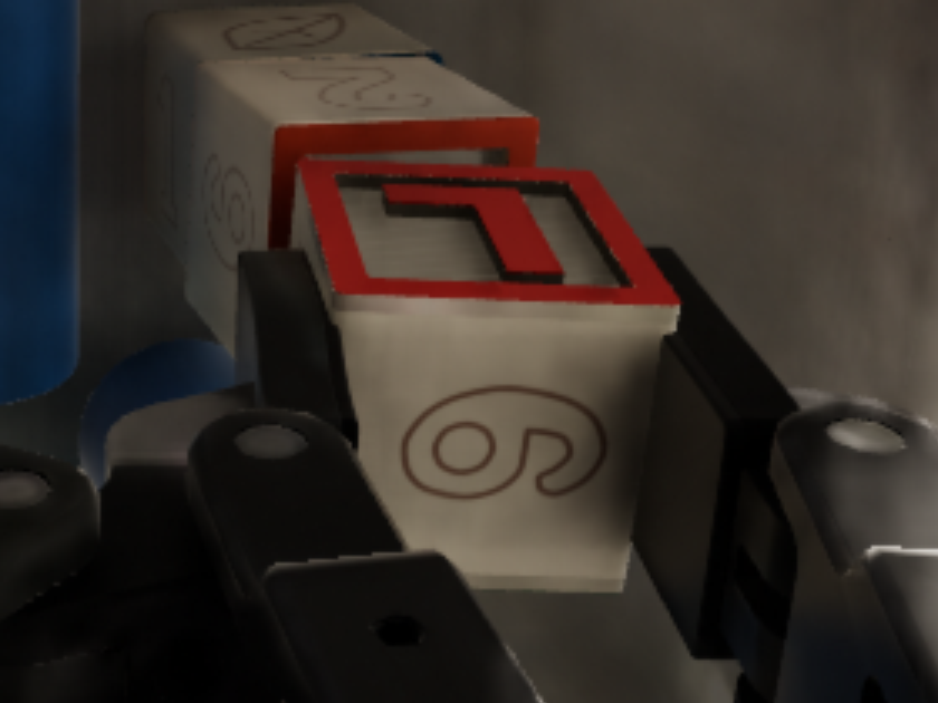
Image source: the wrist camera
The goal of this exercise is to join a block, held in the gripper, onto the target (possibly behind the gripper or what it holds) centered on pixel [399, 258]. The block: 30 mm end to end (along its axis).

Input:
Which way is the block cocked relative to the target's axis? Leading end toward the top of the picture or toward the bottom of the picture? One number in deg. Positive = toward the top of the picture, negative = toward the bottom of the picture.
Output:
6
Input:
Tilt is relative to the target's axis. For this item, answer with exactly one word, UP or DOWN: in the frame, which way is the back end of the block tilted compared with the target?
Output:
DOWN
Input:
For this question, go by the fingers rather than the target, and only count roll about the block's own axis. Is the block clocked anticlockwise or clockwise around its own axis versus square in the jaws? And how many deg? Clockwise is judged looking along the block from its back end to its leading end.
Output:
3 degrees clockwise
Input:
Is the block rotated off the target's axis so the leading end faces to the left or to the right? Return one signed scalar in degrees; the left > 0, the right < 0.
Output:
-13
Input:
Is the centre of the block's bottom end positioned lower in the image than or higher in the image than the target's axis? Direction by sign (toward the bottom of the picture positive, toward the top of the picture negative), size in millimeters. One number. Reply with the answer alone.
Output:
2
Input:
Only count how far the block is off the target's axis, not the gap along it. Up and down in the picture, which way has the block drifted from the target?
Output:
Down
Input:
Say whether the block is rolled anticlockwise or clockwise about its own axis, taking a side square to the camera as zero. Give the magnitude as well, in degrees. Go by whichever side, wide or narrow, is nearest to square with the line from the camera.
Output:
24 degrees clockwise
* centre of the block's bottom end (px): (426, 296)
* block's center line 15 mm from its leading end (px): (453, 368)
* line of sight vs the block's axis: 29 degrees
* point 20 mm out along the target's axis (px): (478, 328)
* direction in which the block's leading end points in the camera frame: [-0.01, -0.42, 0.91]
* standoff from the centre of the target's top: 7 mm
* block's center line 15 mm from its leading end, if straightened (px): (488, 352)
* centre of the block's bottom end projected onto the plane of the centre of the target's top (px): (402, 274)
